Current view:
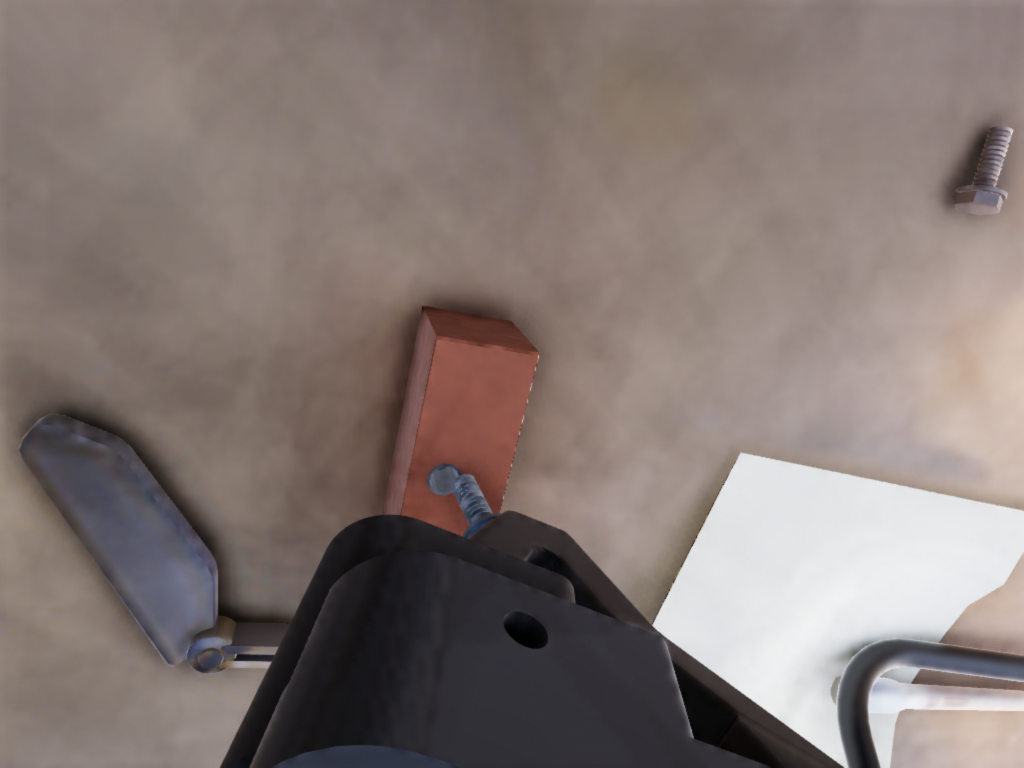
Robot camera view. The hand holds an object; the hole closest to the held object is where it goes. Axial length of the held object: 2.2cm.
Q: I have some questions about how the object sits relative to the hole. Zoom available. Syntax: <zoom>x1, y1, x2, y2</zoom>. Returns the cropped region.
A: <zoom>390, 430, 500, 540</zoom>
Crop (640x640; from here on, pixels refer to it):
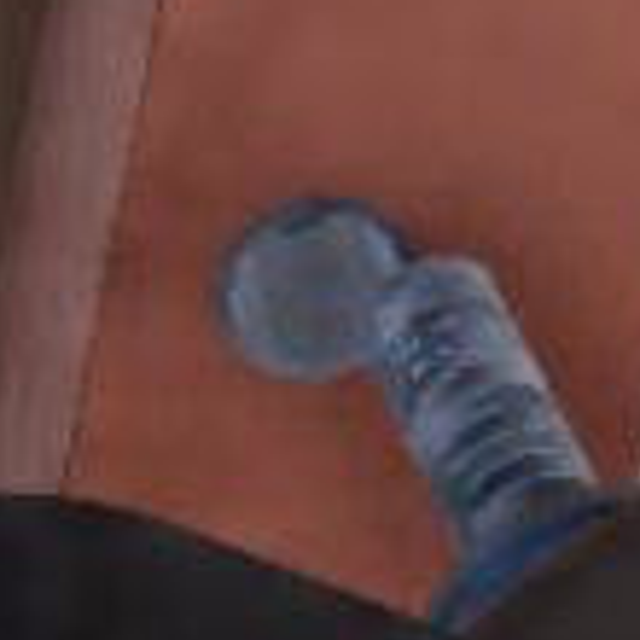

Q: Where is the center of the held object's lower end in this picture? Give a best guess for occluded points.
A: x=428, y=314

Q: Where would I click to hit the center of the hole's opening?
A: x=317, y=288

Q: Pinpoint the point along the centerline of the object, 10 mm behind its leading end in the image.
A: x=510, y=482

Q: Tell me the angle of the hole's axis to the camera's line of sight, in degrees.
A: 29°

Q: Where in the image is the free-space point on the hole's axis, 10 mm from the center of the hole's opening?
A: x=353, y=414

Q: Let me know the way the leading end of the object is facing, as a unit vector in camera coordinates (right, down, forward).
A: [-0.36, -0.50, 0.79]

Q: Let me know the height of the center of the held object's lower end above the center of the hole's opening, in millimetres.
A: 2.1 mm

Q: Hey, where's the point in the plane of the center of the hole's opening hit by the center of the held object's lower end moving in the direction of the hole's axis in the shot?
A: x=420, y=290

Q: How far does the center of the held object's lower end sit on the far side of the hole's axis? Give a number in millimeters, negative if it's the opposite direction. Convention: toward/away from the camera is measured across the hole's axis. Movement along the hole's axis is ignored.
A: +1.5

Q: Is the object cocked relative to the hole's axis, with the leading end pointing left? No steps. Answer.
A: yes

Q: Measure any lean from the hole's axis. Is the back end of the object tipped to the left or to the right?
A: right

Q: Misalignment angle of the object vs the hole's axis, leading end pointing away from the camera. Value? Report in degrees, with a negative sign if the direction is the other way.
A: -13

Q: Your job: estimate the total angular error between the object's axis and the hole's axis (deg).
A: 14°
